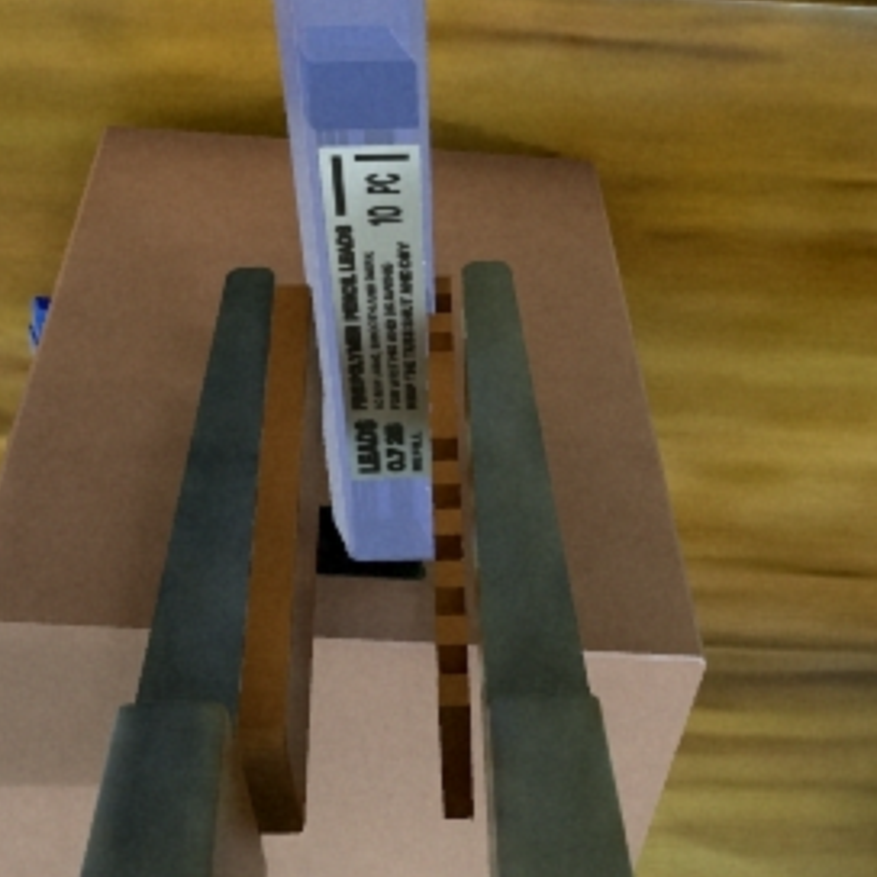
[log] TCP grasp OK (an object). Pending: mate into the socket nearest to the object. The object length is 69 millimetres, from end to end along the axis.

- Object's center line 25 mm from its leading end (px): x=375, y=377
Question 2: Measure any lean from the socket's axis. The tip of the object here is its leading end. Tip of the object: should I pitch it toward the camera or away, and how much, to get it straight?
Toward, 8°
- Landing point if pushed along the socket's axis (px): x=383, y=565
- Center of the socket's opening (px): x=354, y=541
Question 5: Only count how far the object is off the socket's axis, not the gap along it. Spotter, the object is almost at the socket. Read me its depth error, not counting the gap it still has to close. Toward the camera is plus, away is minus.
+2.5 mm
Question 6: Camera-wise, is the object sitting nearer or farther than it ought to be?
nearer
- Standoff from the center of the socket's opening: 4.2 mm
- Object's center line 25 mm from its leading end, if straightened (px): x=412, y=350
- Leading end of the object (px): x=387, y=537
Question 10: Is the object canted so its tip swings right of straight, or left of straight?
Right
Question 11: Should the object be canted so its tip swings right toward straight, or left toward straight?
Left
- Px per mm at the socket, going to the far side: 7.9
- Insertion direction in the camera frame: [-0.10, 0.84, 0.54]
